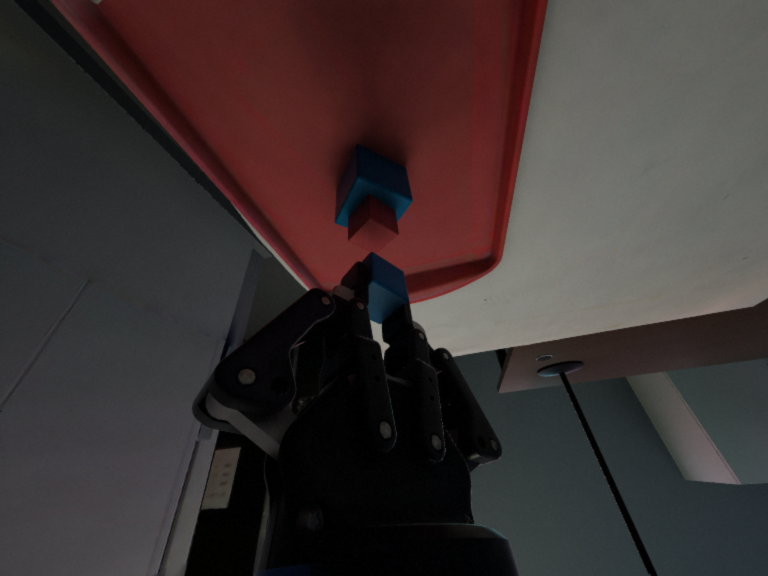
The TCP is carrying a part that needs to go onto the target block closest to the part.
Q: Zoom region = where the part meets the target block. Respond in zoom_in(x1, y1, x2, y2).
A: zoom_in(290, 180, 440, 330)
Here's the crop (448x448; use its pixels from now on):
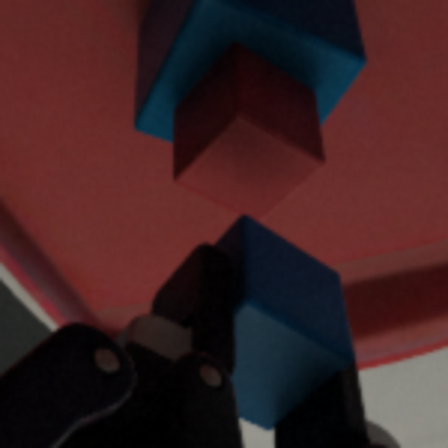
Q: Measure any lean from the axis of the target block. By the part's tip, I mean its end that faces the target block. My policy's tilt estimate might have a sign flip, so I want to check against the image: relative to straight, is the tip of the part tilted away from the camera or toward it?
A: The tip is tilted away from the camera.
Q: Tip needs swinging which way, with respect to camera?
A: Toward the camera.
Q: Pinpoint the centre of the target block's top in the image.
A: (249, 174)
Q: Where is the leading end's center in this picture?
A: (254, 282)
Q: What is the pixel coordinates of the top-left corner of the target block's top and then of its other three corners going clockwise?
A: (238, 111), (328, 165), (258, 226), (170, 183)
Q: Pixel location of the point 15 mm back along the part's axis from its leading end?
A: (256, 325)
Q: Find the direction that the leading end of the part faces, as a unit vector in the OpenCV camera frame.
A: [-0.06, -0.67, 0.74]
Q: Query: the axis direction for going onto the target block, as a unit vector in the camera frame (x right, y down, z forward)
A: [-0.07, -0.82, 0.57]
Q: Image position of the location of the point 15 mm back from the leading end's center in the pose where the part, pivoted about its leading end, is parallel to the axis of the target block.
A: (257, 335)
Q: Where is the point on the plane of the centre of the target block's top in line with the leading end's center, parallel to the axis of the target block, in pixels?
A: (247, 175)
